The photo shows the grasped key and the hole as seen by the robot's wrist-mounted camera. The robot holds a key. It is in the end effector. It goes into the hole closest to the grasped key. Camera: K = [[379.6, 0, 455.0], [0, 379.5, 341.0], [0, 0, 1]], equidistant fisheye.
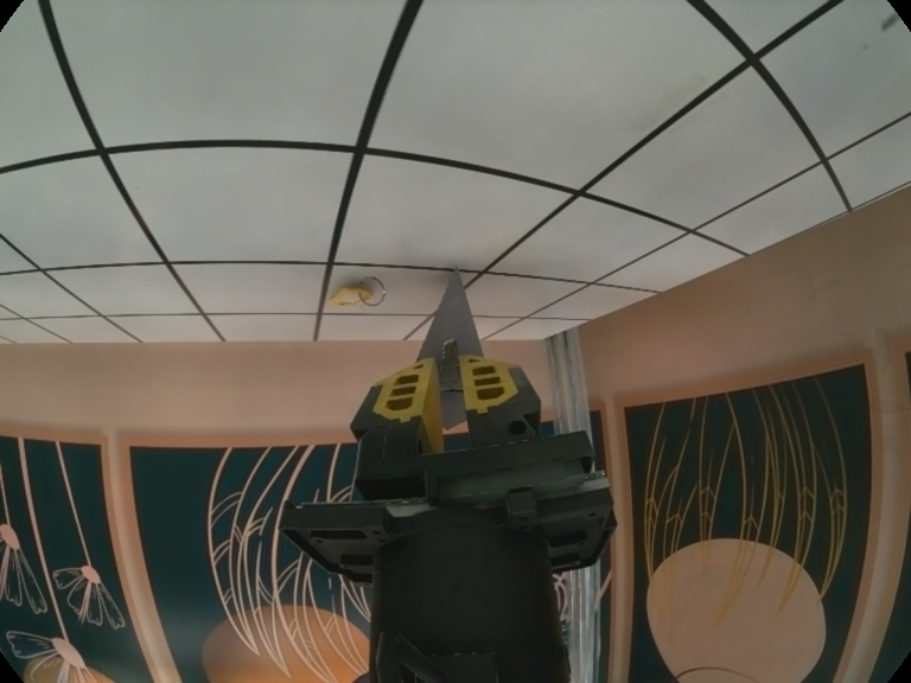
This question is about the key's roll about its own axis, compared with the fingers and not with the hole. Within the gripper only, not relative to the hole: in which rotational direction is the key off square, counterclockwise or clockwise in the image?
Counterclockwise
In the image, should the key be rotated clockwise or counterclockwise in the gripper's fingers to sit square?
clockwise
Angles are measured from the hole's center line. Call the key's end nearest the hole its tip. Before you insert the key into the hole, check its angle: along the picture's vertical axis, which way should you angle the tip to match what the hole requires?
Up
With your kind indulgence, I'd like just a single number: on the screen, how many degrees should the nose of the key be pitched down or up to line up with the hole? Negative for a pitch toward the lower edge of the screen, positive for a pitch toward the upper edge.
+18.6°
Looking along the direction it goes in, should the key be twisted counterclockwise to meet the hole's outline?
No.
